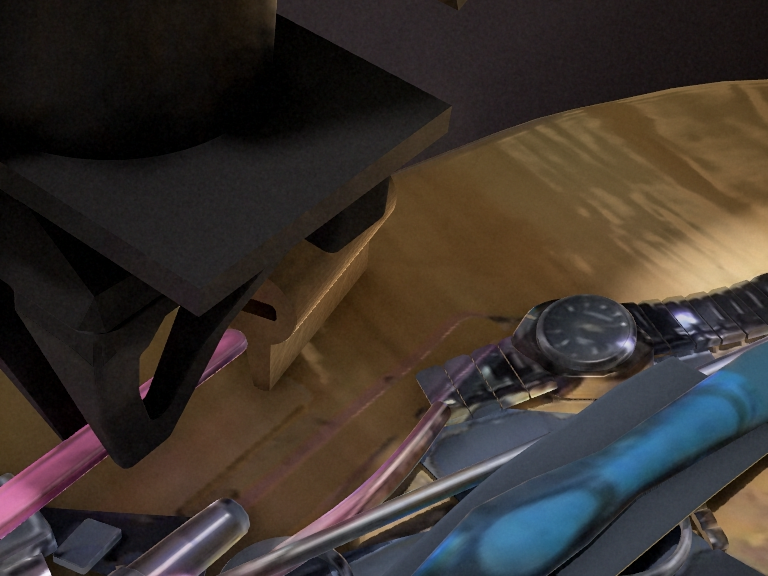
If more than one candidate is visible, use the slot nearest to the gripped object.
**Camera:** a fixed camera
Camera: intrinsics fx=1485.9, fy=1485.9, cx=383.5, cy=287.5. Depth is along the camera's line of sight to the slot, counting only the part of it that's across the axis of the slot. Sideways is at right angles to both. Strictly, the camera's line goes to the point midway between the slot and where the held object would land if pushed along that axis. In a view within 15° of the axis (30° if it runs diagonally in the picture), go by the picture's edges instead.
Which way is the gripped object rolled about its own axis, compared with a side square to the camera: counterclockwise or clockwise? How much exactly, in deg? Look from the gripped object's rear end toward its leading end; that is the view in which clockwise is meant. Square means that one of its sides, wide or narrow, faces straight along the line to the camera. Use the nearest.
Clockwise, 35 degrees
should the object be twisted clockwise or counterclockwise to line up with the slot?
clockwise
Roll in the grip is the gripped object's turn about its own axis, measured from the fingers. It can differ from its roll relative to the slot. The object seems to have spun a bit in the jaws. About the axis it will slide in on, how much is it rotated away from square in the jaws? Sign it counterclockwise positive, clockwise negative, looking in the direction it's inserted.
22°
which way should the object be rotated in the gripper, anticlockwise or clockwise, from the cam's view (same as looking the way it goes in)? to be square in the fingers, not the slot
clockwise
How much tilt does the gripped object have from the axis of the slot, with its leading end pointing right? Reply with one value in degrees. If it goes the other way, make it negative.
11
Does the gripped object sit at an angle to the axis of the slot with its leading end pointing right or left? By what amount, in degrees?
Right, 11 degrees
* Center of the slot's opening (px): [253, 306]
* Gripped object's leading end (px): [239, 333]
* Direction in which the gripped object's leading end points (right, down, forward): [0.60, -0.46, 0.65]
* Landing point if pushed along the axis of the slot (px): [259, 309]
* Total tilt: 12 degrees
